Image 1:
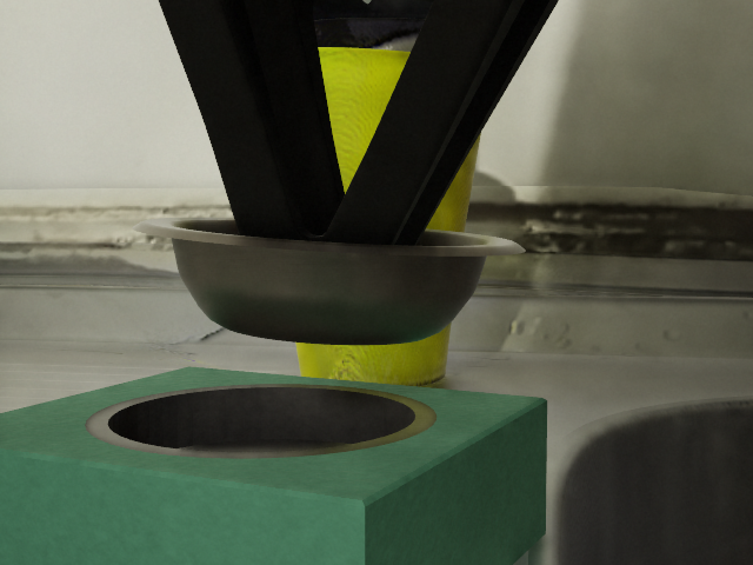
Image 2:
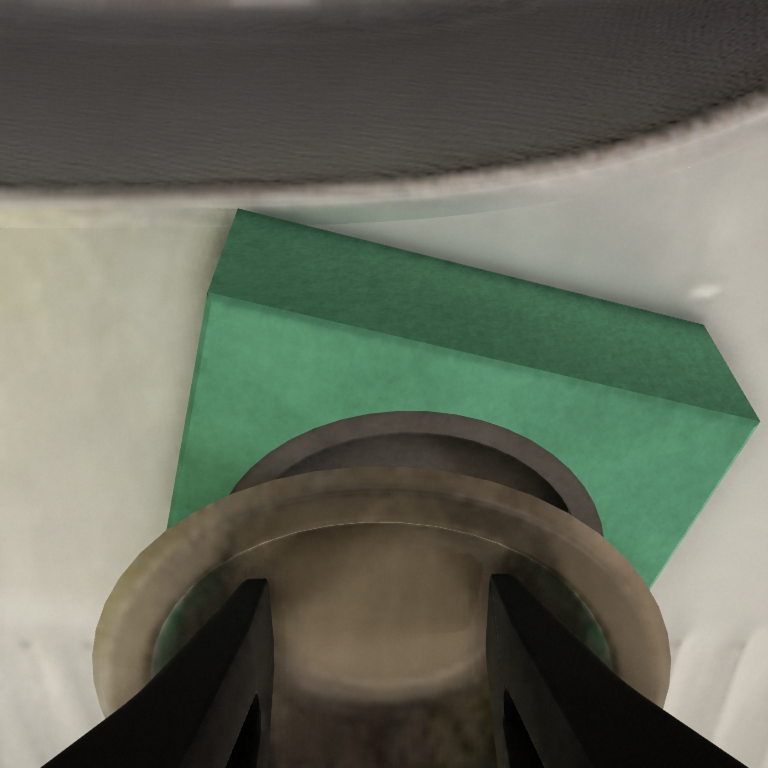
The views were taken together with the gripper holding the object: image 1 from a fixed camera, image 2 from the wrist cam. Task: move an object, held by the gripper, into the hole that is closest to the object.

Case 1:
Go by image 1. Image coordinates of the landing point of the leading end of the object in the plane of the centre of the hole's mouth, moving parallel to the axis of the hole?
(325, 413)

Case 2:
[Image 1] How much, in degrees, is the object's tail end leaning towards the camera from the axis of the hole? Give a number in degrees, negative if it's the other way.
+1

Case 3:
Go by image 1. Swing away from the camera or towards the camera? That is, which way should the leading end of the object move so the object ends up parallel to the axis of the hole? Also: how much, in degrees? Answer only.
1° towards

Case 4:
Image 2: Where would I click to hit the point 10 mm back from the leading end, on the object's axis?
(381, 652)

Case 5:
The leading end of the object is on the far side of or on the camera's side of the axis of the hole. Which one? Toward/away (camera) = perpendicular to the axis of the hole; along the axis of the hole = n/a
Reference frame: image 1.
Far side

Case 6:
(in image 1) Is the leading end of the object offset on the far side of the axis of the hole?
Yes

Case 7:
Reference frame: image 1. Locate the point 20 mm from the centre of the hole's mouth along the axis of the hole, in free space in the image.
(262, 305)

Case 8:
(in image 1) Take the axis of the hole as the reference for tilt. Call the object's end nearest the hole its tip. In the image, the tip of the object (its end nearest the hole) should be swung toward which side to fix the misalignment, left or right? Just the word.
right

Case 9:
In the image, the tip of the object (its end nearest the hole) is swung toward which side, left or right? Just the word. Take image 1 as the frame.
left

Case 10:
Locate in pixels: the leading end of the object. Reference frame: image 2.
(382, 595)

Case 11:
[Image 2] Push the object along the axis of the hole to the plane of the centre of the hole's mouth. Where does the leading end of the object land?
(382, 518)

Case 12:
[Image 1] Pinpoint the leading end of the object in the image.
(325, 329)

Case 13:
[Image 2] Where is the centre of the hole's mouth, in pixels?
(407, 566)

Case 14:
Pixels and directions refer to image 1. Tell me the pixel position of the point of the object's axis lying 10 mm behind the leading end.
(328, 275)

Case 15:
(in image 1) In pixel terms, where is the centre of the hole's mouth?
(263, 415)

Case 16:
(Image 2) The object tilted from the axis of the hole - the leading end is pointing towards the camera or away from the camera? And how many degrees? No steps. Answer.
4° away
